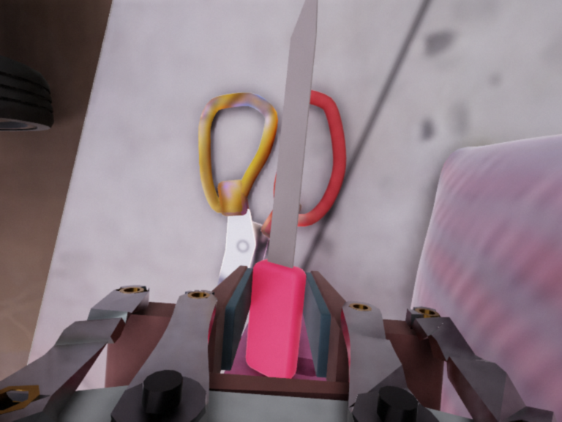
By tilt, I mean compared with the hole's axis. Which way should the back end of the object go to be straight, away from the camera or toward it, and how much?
Toward the camera, 2 degrees.
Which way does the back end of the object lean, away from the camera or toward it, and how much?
Away from the camera, 2 degrees.
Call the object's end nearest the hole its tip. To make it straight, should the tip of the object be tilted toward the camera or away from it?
The tip should be tilted 2° away from the camera.
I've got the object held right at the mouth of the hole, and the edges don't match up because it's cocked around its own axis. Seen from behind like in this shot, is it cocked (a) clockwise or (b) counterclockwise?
a
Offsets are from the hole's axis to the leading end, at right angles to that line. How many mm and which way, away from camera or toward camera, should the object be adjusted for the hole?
8.6 mm away from the camera.
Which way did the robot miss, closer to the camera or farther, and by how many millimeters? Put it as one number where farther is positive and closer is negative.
-8.6 mm
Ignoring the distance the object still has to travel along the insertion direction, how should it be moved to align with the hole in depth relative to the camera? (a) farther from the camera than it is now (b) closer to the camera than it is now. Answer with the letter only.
a
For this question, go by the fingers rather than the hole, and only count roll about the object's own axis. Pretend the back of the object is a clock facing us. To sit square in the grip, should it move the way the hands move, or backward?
It should move backward, 30°.
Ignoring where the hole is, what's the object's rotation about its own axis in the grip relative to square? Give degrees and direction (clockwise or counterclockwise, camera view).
30° clockwise
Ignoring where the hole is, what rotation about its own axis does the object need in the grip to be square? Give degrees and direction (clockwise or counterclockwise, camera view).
30° counterclockwise
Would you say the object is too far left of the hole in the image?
Yes
